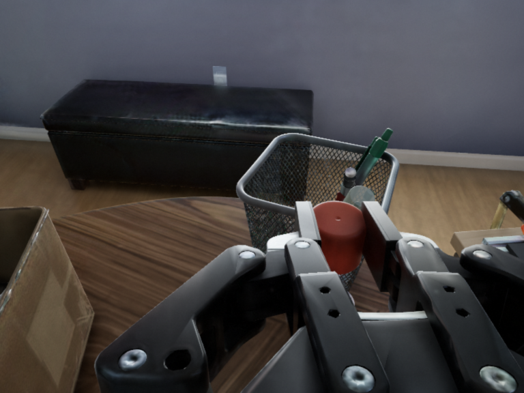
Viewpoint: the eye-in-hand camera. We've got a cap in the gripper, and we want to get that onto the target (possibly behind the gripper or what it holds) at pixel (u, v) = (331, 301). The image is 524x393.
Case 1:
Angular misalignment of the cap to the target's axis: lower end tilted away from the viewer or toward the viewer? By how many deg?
1 deg away

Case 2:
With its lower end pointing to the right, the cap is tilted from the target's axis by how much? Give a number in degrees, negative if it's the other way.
1

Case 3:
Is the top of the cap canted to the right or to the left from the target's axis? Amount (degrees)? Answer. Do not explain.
1 deg left

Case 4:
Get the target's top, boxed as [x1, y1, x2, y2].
[309, 283, 354, 321]

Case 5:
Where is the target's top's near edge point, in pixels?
(328,320)

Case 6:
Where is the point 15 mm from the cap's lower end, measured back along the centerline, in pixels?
(336,229)

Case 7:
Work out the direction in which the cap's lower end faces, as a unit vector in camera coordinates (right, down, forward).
[0.00, 0.78, 0.62]

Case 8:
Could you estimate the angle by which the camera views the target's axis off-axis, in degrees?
38

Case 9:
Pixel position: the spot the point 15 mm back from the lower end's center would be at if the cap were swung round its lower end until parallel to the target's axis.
(336,229)

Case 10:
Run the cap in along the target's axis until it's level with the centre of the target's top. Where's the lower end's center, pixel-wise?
(323,299)
